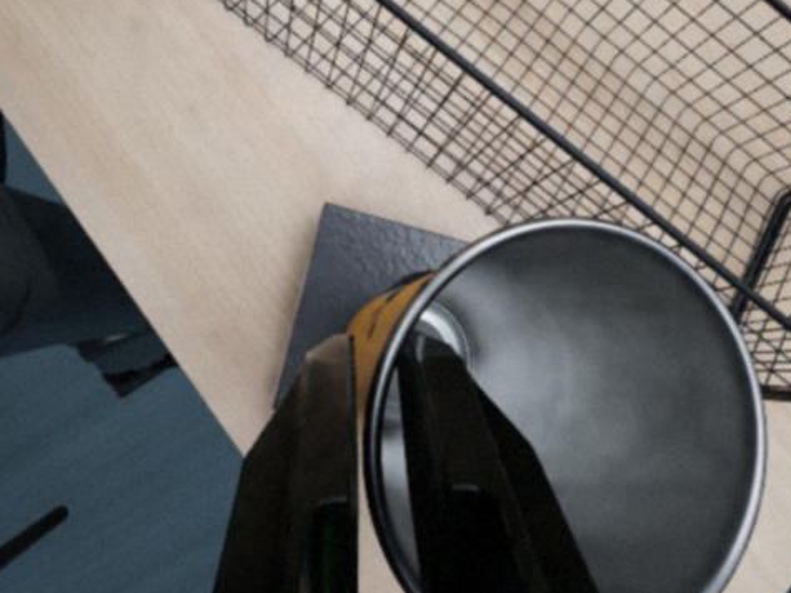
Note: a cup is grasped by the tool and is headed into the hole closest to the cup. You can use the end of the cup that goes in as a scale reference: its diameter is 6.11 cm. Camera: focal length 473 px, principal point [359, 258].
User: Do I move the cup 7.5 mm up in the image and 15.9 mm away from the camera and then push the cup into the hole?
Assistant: No. Swing the cup's tail end 8.0° up in the image, pivoting on its leading end. Then make that move, and push it straight in.
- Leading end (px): [407, 360]
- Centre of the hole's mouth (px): [437, 339]
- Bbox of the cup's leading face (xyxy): [339, 291, 471, 431]
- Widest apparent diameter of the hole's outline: 144 px
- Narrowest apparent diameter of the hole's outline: 132 px
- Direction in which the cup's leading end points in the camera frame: [-0.20, 0.08, 0.98]
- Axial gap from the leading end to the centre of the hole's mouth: 4.0 mm
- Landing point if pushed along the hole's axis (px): [404, 360]
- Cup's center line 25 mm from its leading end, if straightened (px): [427, 359]
